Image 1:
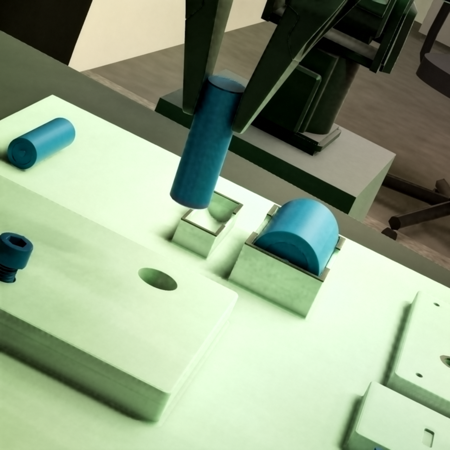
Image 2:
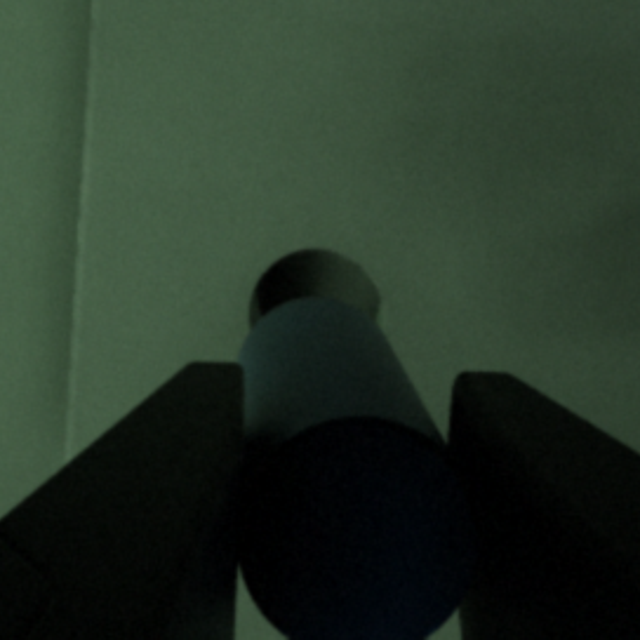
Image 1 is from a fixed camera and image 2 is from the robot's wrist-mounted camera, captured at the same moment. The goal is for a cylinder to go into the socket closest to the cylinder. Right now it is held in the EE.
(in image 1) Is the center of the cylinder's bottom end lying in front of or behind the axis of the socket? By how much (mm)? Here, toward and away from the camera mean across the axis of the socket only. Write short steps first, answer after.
Image 1: leading end at x=189, y=200, socket at x=157, y=278
Image 2: leading end at x=315, y=375, socket at x=316, y=315
Let g be the gap along the axis, d the offset away from image 1's camera, and s the offset to the right in image 1
s ≈ -0.9 mm
In image 1 it looks 32.9 mm out along the axis: 0.91 g + 0.4 d = 32.9
In image 2 it looks 5.9 mm out along the axis: 0.21 g + 0.96 d + 0.17 s = 5.9
Solving: g = 36.9 mm, d = -1.8 mm
=> in front, 1.8 mm
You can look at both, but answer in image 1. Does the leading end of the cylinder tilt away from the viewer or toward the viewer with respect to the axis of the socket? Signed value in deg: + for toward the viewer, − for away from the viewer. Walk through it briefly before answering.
If it were straight, the cylinder would be seen about 70° from end-on
It's seen about 68° from end-on
Its back end leans 70 - 68 = 2° toward the viewer, so its leading end points away from the viewer
=> -2
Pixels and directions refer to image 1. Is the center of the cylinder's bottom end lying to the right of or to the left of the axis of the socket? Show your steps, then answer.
Leading end at x=189, y=200, socket at x=157, y=278
Gap along the axis ≈ 36.7 mm
Pushed straight in, it lands at x=154, y=279
Its miss has a component of 2.3 px to the left
Scale that way ≈ 2.5 px/mm
Offset = 2.3 / 2.5 = 0.9 mm
=> left
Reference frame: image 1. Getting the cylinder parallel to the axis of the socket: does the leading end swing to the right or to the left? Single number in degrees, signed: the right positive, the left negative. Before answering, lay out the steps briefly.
Leading end at x=189, y=200
30 mm back along its center line: x=211, y=130
If it were straight, that would be at x=218, y=132
The difference has a component of 6.7 px to the left
At about 2.63 px/mm, that's 6.7 / 2.63 = 2.5 mm
Its back end leans asin(2.5 / 30) = 5° that way, so its leading end points to the right
=> -5
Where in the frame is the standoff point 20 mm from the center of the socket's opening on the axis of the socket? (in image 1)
x=176, y=236
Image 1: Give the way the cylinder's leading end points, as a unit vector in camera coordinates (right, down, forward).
[-0.30, 0.87, 0.39]
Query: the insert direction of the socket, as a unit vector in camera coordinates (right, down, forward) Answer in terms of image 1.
[-0.38, 0.86, 0.35]
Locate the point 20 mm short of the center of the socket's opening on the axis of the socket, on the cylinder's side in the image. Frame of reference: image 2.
x=312, y=353
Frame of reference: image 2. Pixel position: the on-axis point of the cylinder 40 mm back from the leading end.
x=347, y=494
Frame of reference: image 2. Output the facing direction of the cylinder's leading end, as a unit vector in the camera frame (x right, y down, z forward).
[-0.05, 0.00, 1.00]
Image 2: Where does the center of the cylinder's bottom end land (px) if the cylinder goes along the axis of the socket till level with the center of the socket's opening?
x=322, y=300
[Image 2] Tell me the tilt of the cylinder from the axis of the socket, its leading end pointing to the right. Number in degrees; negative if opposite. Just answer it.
-5
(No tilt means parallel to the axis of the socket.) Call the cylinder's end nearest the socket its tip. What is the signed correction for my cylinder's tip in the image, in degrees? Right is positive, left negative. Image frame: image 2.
5°
